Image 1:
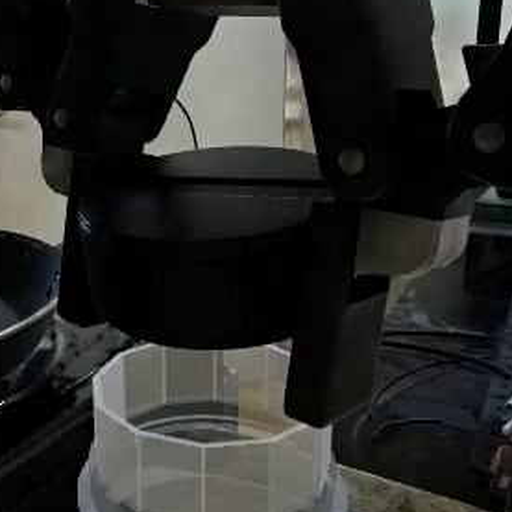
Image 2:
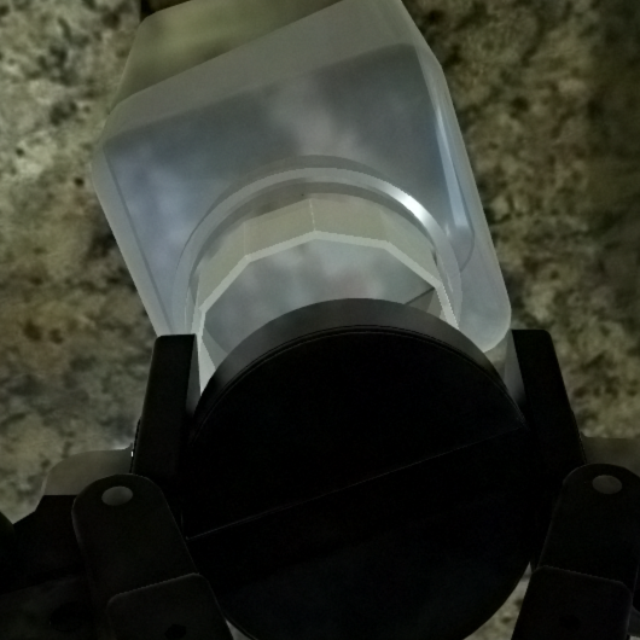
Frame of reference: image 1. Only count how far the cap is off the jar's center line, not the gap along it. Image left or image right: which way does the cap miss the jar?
Image right
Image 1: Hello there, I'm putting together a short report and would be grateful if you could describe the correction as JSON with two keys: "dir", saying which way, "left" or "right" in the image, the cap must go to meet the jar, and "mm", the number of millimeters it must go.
{"dir": "left", "mm": 2.3}
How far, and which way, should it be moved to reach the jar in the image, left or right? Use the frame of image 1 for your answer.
2.3 mm left
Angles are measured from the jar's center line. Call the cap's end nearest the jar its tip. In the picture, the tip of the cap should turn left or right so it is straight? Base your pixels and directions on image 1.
left
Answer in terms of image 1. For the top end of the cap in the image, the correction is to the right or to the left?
right
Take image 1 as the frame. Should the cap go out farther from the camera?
No
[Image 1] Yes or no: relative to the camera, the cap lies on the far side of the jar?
Yes
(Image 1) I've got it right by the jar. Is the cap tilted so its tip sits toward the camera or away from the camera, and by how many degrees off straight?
Tip away from the camera, 9°
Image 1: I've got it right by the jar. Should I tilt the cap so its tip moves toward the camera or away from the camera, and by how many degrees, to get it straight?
Tip toward the camera, 9°
